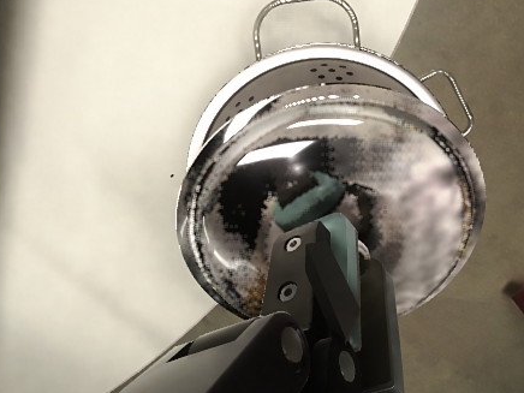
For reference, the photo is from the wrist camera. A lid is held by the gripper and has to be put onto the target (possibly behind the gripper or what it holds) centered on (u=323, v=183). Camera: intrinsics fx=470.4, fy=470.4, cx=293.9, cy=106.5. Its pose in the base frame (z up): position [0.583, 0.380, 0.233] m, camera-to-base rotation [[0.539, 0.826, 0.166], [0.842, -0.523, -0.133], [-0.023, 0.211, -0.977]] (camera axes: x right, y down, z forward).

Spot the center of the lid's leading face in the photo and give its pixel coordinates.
x=332, y=224
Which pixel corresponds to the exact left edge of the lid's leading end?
x=179, y=245
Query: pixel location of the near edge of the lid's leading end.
x=319, y=82
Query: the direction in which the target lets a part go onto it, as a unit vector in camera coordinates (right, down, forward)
[0.02, -0.21, 0.98]
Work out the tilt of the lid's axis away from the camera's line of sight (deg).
40
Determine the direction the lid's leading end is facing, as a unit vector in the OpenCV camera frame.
[-0.06, -0.42, 0.91]
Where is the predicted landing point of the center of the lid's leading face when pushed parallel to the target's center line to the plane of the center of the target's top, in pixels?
x=328, y=194
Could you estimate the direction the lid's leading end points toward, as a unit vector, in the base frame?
[-0.23, 0.05, -0.97]
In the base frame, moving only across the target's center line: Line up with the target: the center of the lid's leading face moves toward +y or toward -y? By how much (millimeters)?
0.6 mm +y
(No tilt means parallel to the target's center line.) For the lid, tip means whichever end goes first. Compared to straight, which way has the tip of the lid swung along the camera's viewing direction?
Toward the camera
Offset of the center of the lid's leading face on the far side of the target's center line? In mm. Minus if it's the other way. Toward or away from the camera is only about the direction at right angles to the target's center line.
+4.6
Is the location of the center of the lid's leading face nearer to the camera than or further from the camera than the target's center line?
Further
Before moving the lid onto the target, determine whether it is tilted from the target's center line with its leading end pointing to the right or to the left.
Left
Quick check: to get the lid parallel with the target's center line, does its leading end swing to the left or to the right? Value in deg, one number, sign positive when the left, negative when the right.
-3
